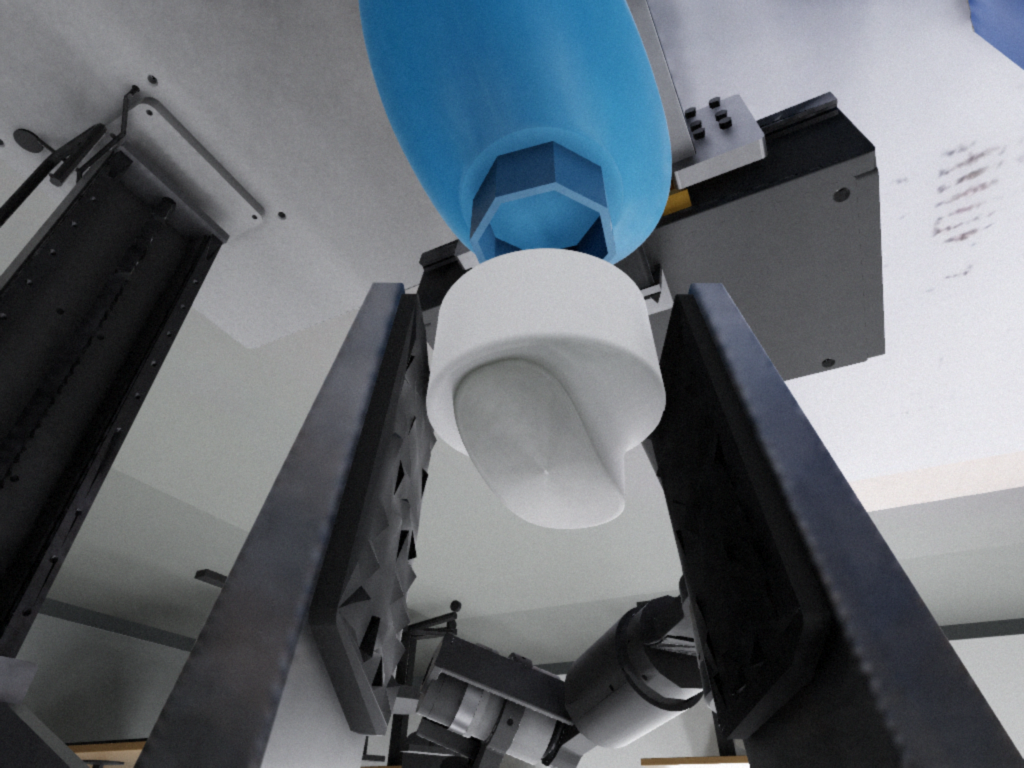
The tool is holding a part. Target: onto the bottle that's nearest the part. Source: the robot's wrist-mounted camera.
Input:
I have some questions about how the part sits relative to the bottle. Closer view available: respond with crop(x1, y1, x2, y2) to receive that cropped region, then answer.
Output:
crop(180, 40, 790, 650)
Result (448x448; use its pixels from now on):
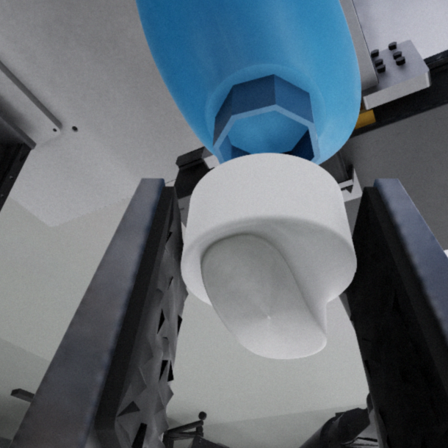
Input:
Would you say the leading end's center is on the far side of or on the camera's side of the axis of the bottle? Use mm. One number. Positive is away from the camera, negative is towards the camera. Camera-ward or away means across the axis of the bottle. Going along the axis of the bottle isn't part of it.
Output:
-3
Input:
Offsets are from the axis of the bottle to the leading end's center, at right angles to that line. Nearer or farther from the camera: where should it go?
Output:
farther
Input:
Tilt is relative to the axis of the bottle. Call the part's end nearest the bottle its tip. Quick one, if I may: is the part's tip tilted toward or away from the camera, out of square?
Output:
Toward
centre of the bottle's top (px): (267, 152)
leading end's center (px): (265, 212)
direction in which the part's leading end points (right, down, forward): [0.01, -0.81, 0.59]
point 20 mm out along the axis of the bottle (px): (269, 212)
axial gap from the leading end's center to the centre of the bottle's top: 23 mm
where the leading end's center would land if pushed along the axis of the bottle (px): (263, 142)
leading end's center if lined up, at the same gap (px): (269, 221)
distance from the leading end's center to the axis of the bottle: 3 mm
